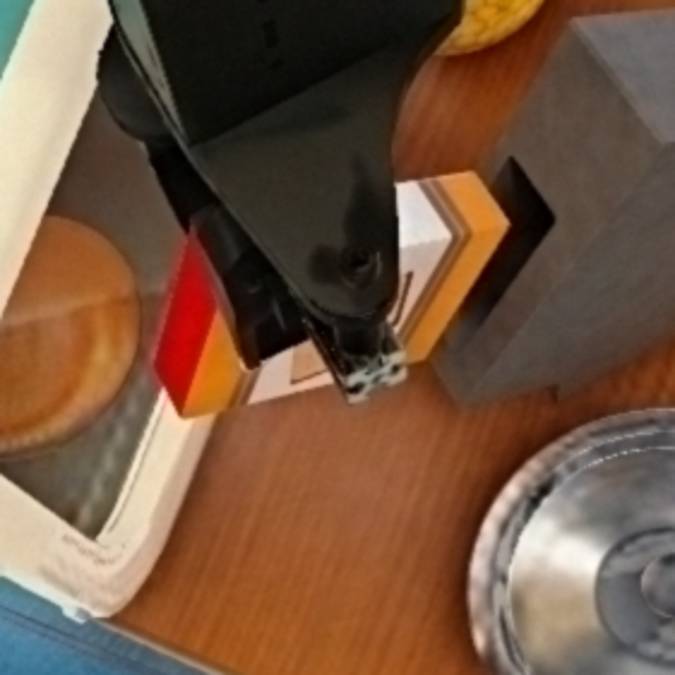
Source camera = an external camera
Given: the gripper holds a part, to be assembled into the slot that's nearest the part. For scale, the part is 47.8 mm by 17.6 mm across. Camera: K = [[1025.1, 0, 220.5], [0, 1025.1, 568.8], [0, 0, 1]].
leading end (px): [450, 270]
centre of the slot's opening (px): [482, 263]
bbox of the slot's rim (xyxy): [420, 153, 557, 358]
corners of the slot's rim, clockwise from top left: [511, 153], [557, 219], [457, 358], [420, 299]
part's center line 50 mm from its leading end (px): [275, 308]
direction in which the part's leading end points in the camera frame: [0.88, -0.28, 0.38]
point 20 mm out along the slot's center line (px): [418, 276]
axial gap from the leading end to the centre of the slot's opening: 12 mm
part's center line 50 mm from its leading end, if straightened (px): [275, 307]
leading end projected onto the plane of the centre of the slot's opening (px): [489, 262]
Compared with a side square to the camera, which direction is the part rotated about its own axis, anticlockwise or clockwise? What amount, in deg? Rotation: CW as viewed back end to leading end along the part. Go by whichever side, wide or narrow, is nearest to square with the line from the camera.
anticlockwise, 36°
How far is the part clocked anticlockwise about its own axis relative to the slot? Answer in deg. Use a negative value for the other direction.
1
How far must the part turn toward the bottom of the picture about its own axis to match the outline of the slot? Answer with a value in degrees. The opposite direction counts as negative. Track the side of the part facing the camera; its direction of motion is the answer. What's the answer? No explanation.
1
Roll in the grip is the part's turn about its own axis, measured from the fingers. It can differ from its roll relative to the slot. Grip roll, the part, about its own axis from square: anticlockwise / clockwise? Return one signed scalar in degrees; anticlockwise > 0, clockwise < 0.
1
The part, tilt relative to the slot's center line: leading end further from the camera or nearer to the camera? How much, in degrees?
nearer, 1°
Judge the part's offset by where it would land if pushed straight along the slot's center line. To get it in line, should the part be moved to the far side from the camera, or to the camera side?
To the far side from the camera, 2 mm.
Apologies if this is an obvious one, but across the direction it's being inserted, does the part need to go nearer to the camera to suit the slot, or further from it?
further
